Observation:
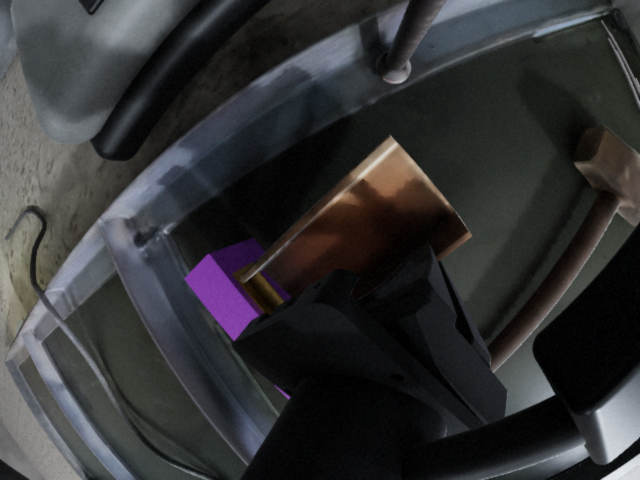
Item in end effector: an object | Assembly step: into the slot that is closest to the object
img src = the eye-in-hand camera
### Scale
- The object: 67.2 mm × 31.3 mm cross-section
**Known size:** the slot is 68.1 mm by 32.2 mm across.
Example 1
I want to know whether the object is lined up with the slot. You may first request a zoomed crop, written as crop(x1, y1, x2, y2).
crop(80, 100, 420, 440)
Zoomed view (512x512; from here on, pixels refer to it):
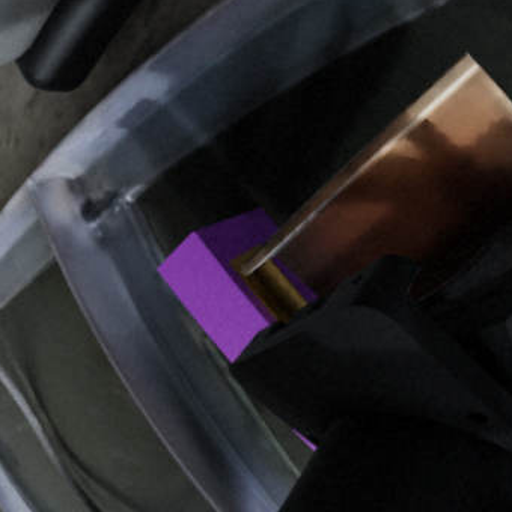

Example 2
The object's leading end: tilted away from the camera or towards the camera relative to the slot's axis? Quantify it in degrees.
Away, 11.8°

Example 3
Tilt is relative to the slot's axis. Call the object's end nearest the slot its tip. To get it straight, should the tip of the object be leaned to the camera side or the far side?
Lean it 11.8° to the camera side.

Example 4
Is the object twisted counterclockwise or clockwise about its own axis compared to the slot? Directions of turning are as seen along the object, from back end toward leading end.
Counterclockwise

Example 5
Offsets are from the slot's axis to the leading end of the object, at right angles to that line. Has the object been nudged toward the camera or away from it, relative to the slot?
Toward it

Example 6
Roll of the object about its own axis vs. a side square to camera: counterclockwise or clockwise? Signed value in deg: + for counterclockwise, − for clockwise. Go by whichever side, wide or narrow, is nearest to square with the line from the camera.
12.9

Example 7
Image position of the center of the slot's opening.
x=295, y=313

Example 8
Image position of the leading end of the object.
x=305, y=304

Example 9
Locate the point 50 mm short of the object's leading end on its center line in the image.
x=380, y=245

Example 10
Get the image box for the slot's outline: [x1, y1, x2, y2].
[236, 251, 346, 379]

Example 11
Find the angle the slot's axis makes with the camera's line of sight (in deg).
61.6°

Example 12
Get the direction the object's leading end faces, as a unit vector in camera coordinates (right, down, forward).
[-0.68, 0.59, 0.43]

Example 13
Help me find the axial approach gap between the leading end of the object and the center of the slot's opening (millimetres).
10.1 mm

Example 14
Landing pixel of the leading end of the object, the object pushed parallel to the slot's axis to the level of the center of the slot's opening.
x=290, y=315

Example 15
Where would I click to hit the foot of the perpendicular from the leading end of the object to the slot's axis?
x=309, y=301

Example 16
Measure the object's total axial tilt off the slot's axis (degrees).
11.8°
